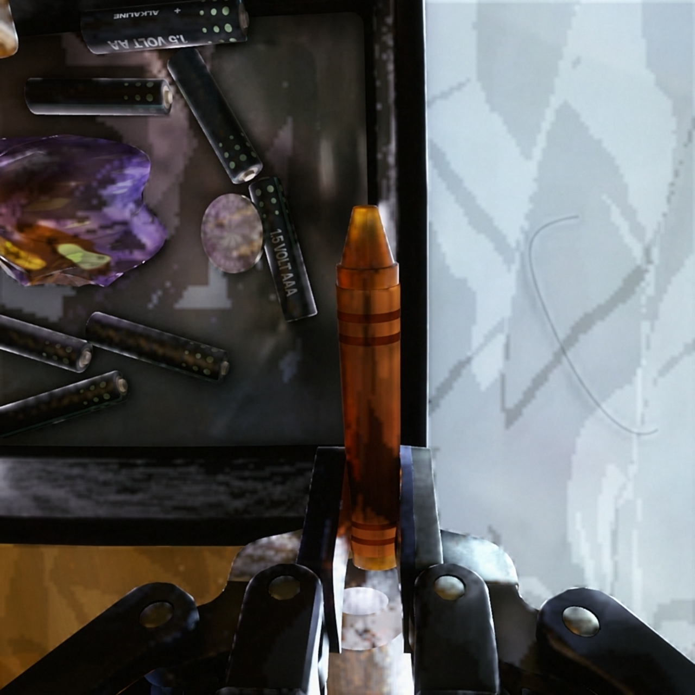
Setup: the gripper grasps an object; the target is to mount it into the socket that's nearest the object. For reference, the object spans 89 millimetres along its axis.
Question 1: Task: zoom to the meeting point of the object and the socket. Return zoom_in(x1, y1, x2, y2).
zoom_in(240, 420, 490, 670)
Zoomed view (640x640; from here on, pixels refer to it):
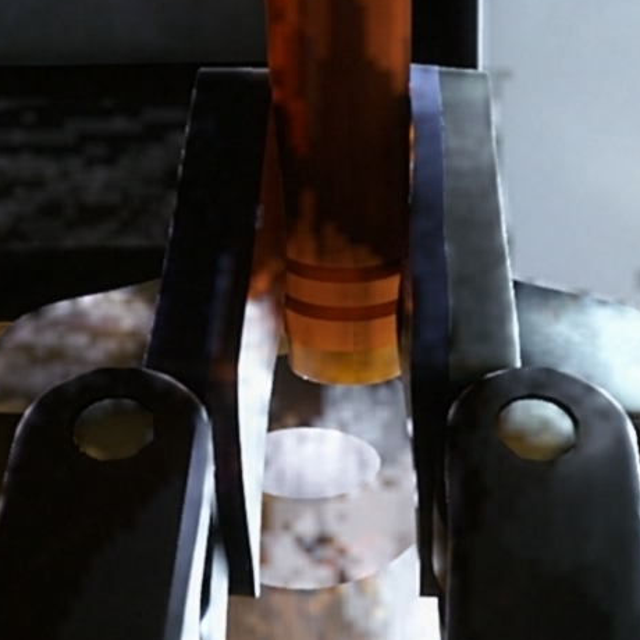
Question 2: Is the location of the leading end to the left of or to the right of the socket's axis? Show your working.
Leading end at x=348, y=365, socket at x=306, y=462
Gap along the axis ≈ 7.9 mm
Pushed straight in, it lands at x=350, y=420
Its miss has a component of 45.9 px to the right
Scale that way ≈ 10.61 px/mm
Offset = 45.9 / 10.61 = 4.3 mm
=> right
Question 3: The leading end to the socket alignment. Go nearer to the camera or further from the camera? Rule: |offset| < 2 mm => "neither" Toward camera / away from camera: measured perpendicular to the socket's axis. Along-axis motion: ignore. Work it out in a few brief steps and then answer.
Leading end at x=348, y=365, socket at x=306, y=462
Gap along the axis ≈ 7.9 mm
Pushed straight in, it lands at x=350, y=420
Its miss has a component of 40.4 px further from the camera
Scale that way ≈ 8.95 px/mm
Offset = 40.4 / 8.95 = 4.5 mm
=> nearer
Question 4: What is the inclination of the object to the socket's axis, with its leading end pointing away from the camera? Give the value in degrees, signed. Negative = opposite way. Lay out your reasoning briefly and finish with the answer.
If it were straight, the object would be seen about 40° from end-on
It's seen about 40° from end-on
Its rear end leans 40 - 40 = 0°
=> 0
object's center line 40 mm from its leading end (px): x=338, y=30
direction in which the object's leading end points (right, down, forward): [0.04, 0.84, 0.53]
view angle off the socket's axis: 37°
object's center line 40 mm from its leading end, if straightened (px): x=337, y=34
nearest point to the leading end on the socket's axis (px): x=303, y=407
